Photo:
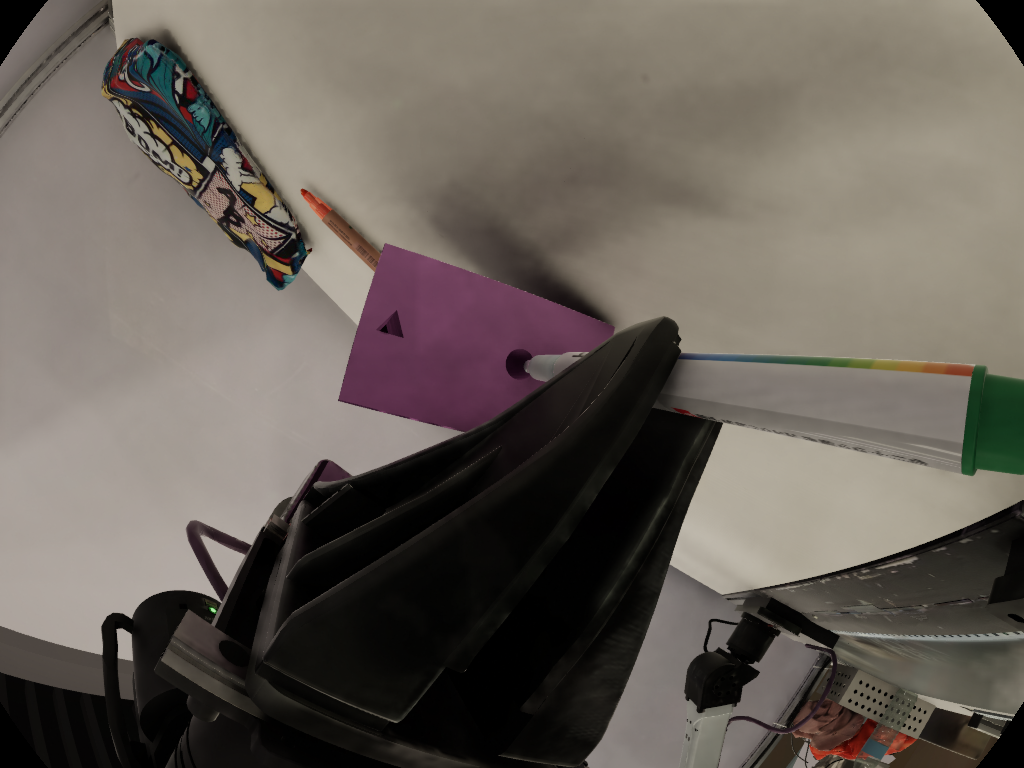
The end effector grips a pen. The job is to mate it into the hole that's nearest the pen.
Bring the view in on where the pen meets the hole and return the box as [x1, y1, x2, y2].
[480, 300, 600, 420]
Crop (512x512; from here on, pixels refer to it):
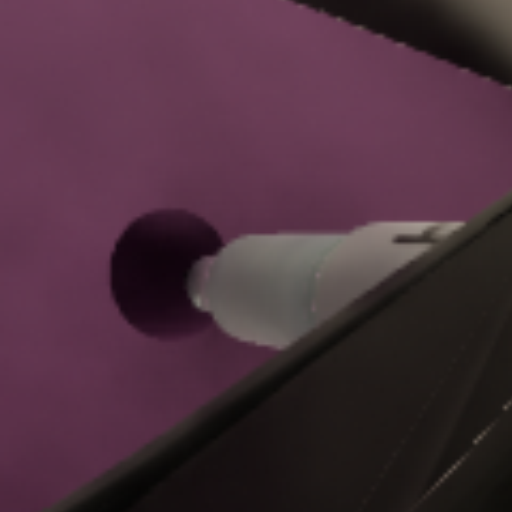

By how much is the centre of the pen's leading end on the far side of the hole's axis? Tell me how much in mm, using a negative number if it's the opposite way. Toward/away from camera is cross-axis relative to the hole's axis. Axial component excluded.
1.8

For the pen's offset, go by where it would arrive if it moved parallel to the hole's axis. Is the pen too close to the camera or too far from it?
Too far

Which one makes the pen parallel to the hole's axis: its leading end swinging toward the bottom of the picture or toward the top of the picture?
Down

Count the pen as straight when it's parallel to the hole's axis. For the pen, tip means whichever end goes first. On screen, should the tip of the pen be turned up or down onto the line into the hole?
down

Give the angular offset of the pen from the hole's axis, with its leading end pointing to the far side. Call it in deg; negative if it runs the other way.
4
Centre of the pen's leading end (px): (195, 281)
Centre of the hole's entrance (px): (171, 274)
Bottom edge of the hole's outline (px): (175, 341)
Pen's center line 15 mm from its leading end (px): (269, 289)
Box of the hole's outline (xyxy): [109, 208, 230, 340]
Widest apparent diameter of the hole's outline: 132 px
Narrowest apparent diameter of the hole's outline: 120 px
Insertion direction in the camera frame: [-0.38, -0.02, 0.92]
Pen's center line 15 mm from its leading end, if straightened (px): (280, 277)
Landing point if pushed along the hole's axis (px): (192, 281)
